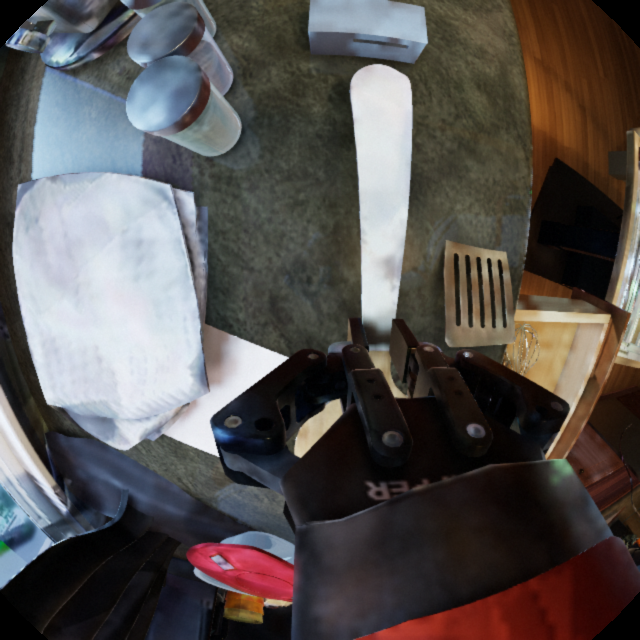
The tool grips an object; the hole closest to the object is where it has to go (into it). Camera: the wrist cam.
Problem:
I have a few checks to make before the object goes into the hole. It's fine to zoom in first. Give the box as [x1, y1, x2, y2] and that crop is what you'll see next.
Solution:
[260, 0, 550, 290]
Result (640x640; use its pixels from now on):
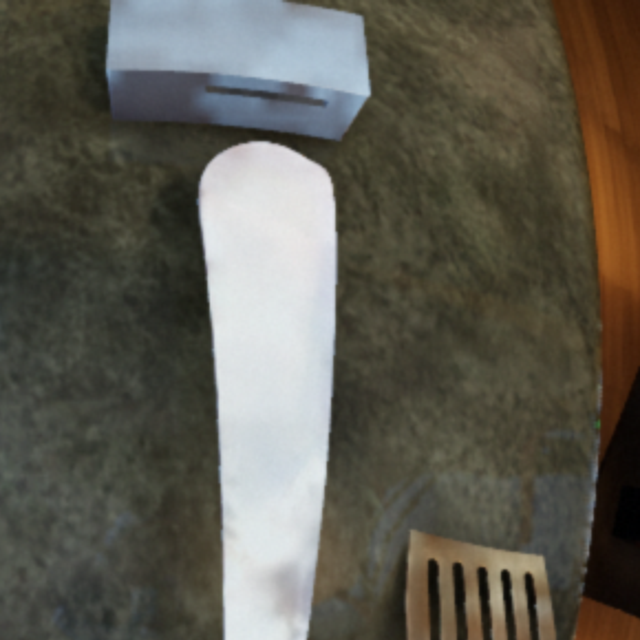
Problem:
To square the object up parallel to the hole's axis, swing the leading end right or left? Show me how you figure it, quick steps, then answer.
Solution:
Leading end at [265, 144]
50 mm back along its center line: [271, 284]
If it were straight, that would be at [264, 292]
The difference has a component of 6.9 px right
At about 3.67 px/mm, that's 6.9 / 3.67 = 1.9 mm
Its rear end leans asin(1.9 / 50) = 2° that way, so its leading end points left
=> right
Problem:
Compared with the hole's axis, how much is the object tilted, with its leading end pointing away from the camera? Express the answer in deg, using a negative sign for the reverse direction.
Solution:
+8
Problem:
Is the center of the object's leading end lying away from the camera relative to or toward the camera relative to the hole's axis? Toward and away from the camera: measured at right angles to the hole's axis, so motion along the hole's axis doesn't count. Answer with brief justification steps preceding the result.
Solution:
Leading end at [265, 144], hole at [267, 95]
Gap along the axis ≈ 30.2 mm
Pushed straight in, it lands at [263, 70]
Its miss has a component of 25.1 px toward the camera
Scale that way ≈ 1.59 px/mm
Offset = 25.1 / 1.59 = 15.8 mm
=> toward
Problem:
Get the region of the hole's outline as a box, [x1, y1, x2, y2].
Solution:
[205, 85, 329, 107]
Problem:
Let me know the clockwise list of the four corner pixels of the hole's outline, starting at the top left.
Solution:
[206, 85], [329, 100], [325, 107], [205, 92]
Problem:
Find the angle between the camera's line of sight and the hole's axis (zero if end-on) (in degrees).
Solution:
56 degrees
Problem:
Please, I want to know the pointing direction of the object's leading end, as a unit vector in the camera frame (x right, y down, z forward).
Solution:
[0.02, -0.97, -0.23]
